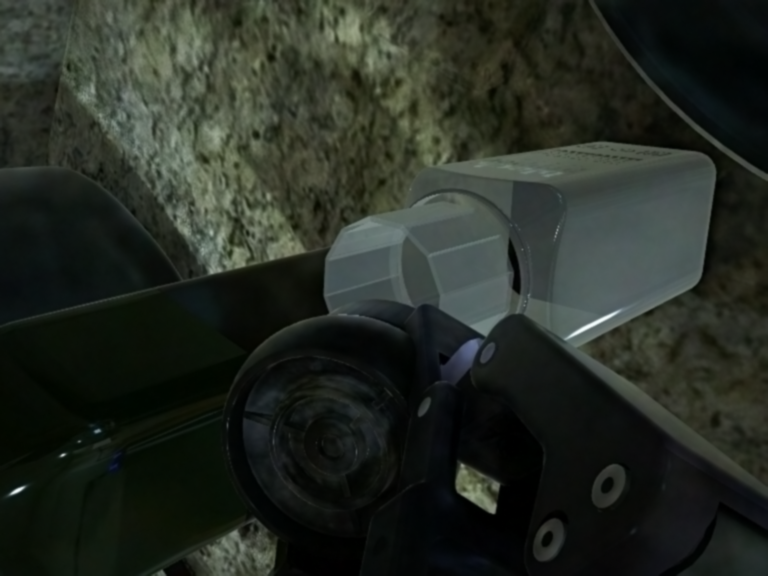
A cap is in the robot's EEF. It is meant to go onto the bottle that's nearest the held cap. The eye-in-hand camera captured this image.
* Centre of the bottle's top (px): (380, 295)
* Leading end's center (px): (384, 390)
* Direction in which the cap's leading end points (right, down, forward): [0.33, -0.24, 0.91]
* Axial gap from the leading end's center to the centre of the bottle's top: 10.2 mm
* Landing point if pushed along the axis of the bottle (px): (410, 379)
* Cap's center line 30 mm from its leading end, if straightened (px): (297, 428)
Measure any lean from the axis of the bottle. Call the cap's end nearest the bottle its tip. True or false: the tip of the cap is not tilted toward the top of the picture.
False
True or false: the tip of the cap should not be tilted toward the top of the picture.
True
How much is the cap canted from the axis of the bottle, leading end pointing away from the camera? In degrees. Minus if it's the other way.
18.4
